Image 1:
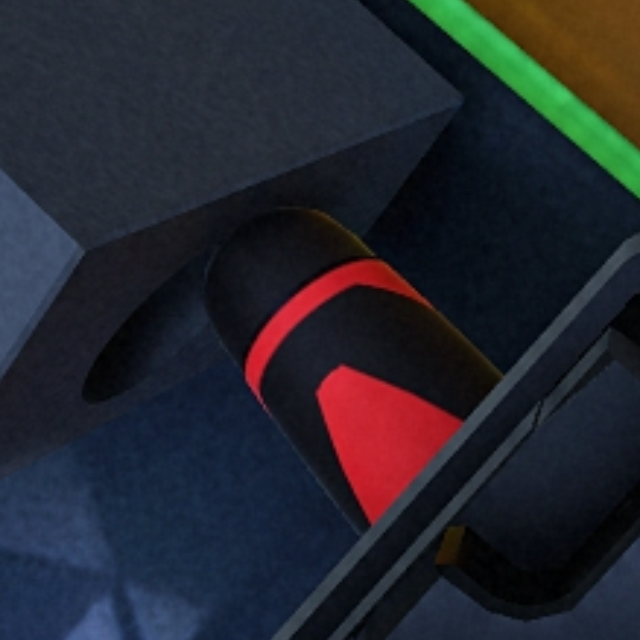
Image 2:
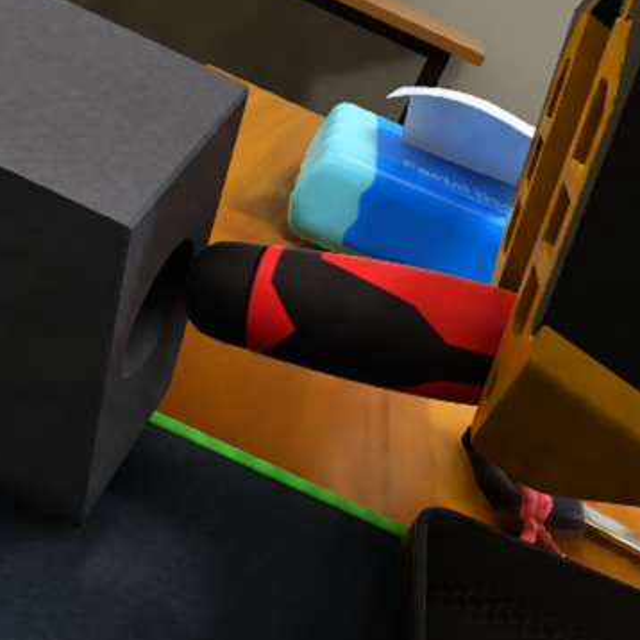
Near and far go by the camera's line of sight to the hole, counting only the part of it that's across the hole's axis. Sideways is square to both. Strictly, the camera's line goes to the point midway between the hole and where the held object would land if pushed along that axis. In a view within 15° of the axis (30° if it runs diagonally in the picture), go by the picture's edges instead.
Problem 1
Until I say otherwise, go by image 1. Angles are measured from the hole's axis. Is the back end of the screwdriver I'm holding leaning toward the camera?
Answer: Yes.
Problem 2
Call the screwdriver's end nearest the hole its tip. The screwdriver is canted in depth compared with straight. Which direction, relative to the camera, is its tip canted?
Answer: Away from the camera
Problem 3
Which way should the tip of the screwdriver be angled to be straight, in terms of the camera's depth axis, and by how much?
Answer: Toward the camera, 13°
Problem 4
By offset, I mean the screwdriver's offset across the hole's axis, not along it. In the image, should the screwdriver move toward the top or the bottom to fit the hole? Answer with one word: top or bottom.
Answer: bottom
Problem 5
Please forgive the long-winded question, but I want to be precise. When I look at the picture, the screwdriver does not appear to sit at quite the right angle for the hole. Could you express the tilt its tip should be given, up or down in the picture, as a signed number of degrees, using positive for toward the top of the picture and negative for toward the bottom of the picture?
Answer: -5°
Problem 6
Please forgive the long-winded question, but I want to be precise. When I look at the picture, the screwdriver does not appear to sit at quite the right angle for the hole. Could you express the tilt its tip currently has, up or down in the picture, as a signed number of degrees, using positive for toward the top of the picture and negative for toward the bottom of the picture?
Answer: +5°
